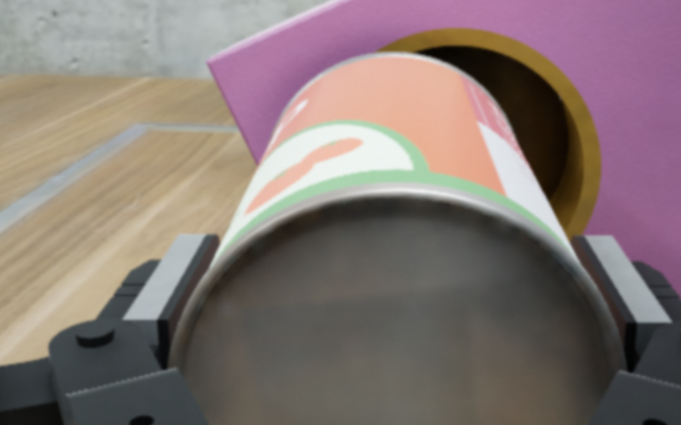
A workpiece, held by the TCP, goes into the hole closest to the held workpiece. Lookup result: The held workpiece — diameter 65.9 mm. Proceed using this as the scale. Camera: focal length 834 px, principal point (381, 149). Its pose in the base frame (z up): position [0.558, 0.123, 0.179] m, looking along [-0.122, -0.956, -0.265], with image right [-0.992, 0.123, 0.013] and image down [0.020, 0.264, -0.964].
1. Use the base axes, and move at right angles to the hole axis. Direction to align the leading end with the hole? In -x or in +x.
-x

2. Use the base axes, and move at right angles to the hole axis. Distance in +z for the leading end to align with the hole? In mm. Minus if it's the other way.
1

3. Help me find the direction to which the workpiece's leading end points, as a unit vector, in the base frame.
[-0.13, -0.99, 0.03]

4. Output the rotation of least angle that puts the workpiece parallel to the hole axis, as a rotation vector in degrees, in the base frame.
[2, 0, -4]

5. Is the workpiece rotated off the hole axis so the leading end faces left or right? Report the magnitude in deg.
left, 4 degrees

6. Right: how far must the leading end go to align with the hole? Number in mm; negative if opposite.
16

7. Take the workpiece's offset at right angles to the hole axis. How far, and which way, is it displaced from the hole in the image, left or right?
16 mm left

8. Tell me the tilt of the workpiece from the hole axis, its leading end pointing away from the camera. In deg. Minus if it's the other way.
-1

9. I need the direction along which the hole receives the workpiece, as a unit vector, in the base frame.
[-0.20, -0.98, 0.00]

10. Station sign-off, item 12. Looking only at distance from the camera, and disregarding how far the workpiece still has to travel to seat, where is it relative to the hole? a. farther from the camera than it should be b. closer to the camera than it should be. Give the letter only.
a

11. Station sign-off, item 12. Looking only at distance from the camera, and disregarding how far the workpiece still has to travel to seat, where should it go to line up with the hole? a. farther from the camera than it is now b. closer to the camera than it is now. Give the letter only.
b

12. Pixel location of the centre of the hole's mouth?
(454, 172)

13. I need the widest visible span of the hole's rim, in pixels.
255 px

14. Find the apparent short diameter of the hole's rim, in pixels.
242 px

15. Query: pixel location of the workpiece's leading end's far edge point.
(382, 292)

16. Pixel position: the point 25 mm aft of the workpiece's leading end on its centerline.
(393, 212)

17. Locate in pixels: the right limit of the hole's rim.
(582, 185)

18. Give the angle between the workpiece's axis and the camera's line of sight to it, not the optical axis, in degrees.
19 degrees

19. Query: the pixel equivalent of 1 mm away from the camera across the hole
3.6

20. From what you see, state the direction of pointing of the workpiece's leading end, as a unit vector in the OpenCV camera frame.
[0.01, -0.29, 0.96]

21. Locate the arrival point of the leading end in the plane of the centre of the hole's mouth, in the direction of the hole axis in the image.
(394, 171)

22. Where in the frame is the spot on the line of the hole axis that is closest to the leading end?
(454, 177)

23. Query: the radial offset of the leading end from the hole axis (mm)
16 mm
